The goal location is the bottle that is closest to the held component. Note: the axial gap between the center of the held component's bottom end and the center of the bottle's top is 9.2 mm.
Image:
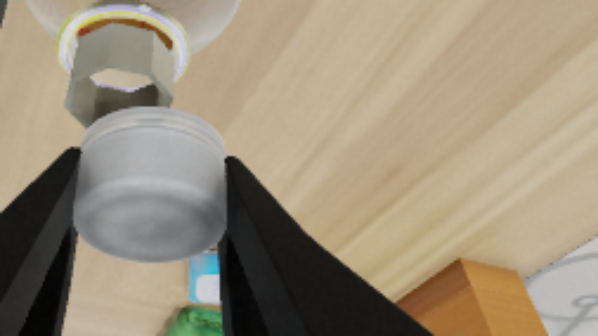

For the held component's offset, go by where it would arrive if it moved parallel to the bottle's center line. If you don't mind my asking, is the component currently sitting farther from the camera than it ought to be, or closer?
farther

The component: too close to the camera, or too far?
Too far

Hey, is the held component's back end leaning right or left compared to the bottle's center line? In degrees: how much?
0°
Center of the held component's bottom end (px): [152, 153]
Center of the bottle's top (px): [118, 102]
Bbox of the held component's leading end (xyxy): [80, 106, 226, 194]
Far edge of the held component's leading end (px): [148, 193]
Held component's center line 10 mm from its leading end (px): [150, 198]
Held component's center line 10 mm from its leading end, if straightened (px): [151, 198]
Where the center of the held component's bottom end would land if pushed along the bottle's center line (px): [154, 117]
